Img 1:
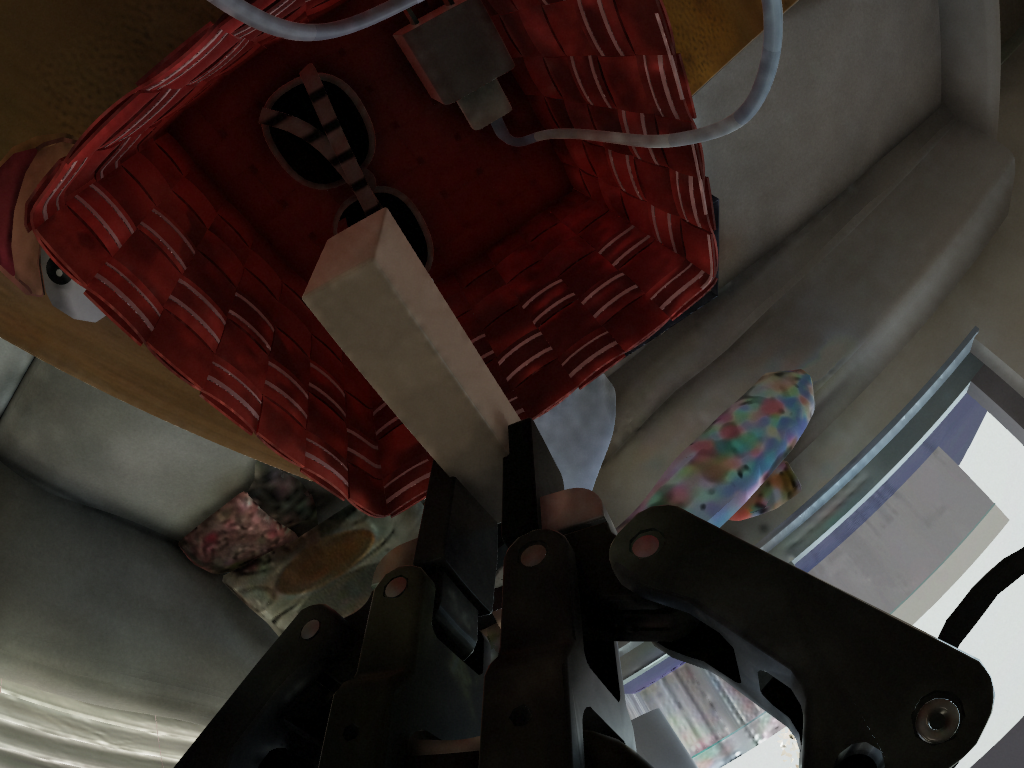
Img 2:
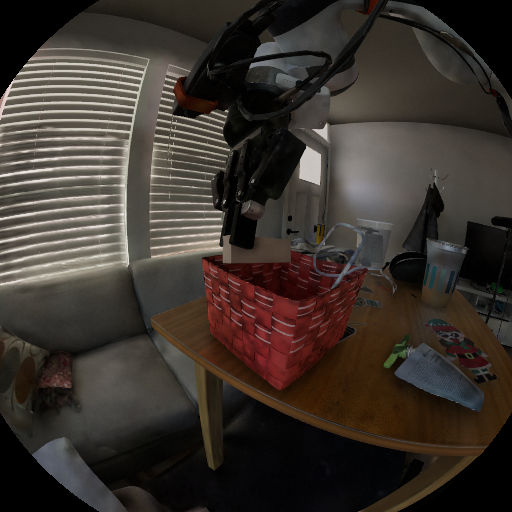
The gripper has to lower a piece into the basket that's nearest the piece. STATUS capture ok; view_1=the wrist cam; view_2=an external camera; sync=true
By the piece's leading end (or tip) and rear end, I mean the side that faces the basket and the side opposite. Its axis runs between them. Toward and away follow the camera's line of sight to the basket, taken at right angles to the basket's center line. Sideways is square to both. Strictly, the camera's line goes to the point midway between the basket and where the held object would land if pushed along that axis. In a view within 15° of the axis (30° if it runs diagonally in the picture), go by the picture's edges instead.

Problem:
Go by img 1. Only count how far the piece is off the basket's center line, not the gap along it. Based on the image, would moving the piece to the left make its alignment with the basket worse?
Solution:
Yes

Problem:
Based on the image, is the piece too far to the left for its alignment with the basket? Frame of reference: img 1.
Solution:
Yes

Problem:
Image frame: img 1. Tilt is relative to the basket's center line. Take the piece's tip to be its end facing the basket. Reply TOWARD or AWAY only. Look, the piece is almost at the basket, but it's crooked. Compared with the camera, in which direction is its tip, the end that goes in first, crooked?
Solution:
AWAY

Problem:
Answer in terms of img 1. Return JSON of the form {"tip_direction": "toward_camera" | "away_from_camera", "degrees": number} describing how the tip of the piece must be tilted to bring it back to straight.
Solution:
{"tip_direction": "toward_camera", "degrees": 5.8}

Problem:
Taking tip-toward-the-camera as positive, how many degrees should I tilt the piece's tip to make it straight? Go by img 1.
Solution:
5.8 degrees

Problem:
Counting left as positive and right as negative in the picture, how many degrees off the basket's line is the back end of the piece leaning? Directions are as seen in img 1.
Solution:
13.7°

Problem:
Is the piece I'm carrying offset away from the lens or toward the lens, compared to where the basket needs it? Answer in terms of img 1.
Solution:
It's offset away from the lens.

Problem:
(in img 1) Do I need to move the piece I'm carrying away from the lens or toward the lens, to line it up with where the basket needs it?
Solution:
I need to move it toward the lens.

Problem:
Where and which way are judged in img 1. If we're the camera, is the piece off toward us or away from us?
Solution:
away from us
